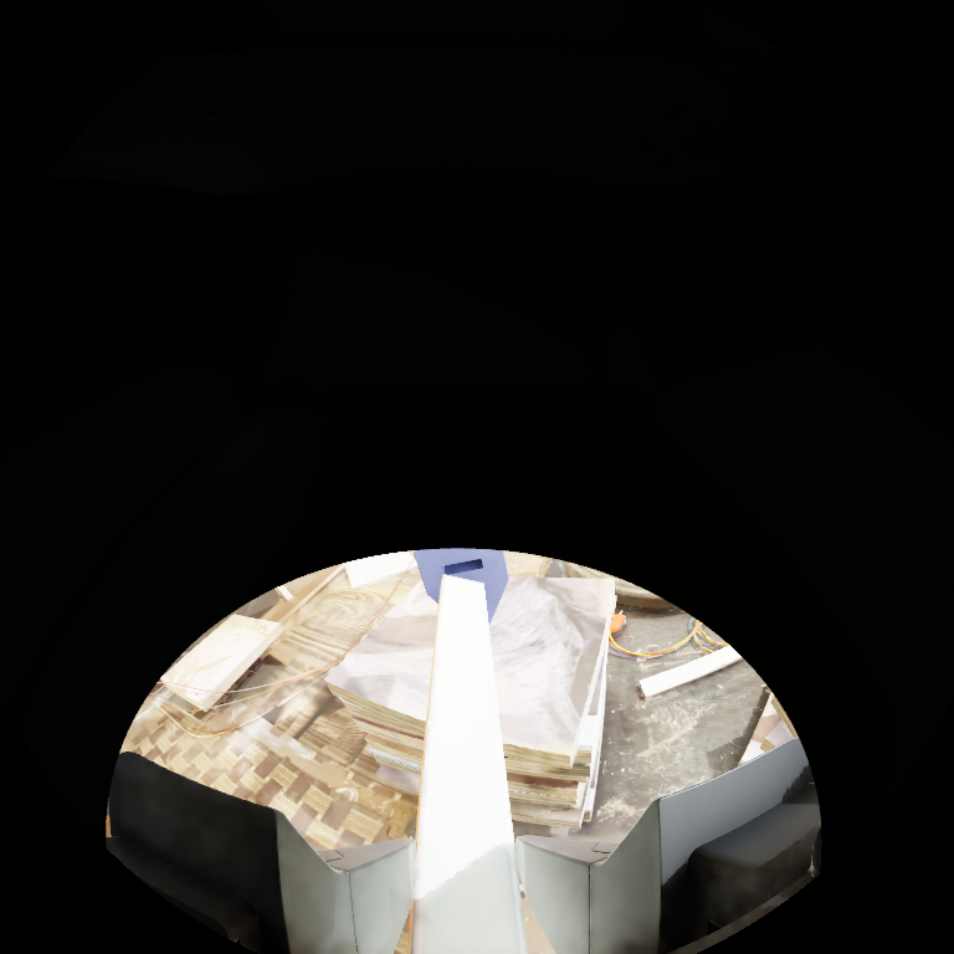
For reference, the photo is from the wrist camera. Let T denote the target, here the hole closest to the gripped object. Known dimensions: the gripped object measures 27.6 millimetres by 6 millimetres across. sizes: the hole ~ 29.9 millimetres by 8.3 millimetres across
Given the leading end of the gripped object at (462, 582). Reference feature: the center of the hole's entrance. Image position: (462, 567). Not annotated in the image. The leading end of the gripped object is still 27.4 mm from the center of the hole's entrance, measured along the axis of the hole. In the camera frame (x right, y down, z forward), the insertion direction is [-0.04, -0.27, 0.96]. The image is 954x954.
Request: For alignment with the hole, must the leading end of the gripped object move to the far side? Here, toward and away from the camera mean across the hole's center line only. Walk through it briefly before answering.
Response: Leading end at (462, 582), hole at (462, 567)
Gap along the axis ≈ 27.4 mm
Pushed straight in, it lands at (462, 562)
Its miss has a component of 4.9 px to the near side
Scale that way ≈ 1.18 px/mm
Offset = 4.9 / 1.18 = 4.2 mm
Answer: yes

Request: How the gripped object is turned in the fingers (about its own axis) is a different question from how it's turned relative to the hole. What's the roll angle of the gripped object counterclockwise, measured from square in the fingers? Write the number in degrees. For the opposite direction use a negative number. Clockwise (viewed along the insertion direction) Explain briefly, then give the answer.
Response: Across its leading end, its midline runs from (442, 577) to (482, 586)
Square in the fingers, that would run from (441, 582) to (483, 582)
So it's rolled about 14° clockwise
Answer: -14

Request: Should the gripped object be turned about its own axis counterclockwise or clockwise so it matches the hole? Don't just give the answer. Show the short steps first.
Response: Across its leading end, its midline runs from (442, 577) to (482, 586)
Matched to the hole, that would run from (442, 586) to (483, 578)
So it's rolled about 27° clockwise
Answer: counterclockwise

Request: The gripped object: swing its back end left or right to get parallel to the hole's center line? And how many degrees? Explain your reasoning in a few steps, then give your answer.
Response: Leading end at (462, 582)
50 mm back along its center line: (462, 625)
If it were straight, that would be at (463, 630)
The difference has a component of 0.5 px left
At about 1.86 px/mm, that's 0.5 / 1.86 = 0.3 mm
Its back end leans asin(0.3 / 50) = 0° that way
Answer: 0 degrees

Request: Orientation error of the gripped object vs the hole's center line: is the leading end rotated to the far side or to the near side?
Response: far side

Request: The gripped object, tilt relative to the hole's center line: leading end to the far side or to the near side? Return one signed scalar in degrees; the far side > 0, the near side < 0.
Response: 4

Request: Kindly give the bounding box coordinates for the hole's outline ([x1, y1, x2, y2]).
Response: [441, 558, 483, 575]

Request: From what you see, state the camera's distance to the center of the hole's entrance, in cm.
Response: 26.8 cm

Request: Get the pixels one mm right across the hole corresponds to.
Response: 1.4

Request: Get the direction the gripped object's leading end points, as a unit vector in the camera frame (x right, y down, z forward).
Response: [-0.04, -0.20, 0.98]

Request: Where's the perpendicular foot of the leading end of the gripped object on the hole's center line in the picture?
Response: (462, 587)
